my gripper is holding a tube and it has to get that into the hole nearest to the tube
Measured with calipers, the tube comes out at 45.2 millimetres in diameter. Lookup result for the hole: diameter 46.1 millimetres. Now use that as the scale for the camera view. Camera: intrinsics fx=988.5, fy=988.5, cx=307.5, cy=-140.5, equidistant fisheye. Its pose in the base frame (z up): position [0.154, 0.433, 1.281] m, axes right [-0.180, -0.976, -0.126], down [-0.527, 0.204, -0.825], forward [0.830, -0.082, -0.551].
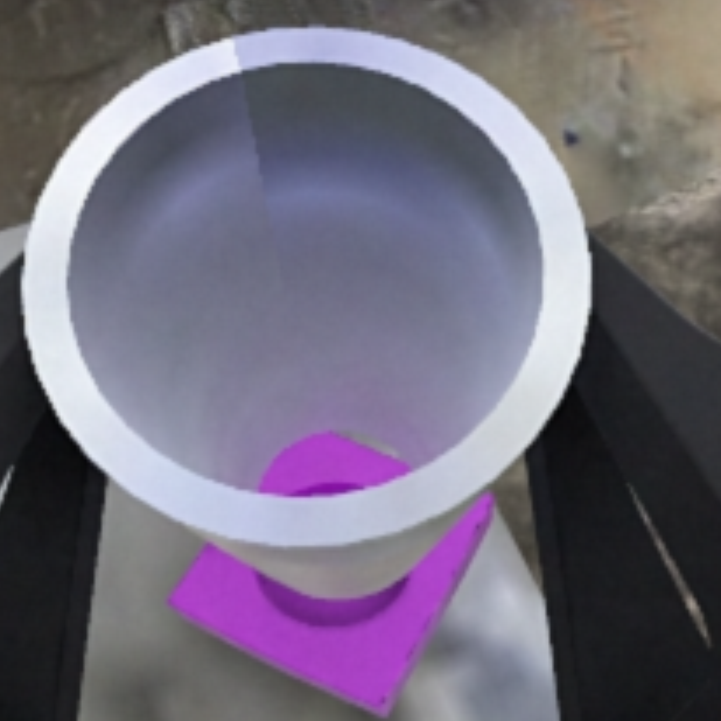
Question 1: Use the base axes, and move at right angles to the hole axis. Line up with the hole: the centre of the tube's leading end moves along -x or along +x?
+x
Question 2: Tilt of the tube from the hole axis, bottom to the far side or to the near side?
Far side
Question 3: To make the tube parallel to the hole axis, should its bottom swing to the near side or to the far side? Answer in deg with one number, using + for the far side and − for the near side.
-13
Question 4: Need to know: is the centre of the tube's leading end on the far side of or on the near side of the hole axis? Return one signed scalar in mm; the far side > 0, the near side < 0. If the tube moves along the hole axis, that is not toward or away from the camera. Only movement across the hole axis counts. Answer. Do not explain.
-7.9
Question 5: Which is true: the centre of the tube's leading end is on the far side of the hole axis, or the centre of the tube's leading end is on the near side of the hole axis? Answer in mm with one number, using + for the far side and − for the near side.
-7.9
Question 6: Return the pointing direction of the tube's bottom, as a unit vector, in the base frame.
[0.22, 0.04, -0.98]
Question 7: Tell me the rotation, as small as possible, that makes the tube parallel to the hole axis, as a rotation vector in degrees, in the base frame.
[-2, 13, 0]
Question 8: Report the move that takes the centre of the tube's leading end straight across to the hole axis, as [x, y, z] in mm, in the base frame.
[7.1, 6.5, 0.0]
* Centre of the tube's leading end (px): (338, 507)
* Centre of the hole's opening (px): (332, 553)
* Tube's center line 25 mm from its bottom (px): (336, 493)
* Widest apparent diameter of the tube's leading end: 198 px
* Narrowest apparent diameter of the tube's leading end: 182 px
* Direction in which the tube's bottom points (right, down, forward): [0.04, 0.70, 0.72]
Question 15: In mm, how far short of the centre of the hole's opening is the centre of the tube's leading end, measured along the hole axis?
Can't tell exactly at this size: about 38 to 69 mm. A closer look would settle it.
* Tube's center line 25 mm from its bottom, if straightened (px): (326, 471)
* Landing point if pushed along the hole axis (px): (360, 570)
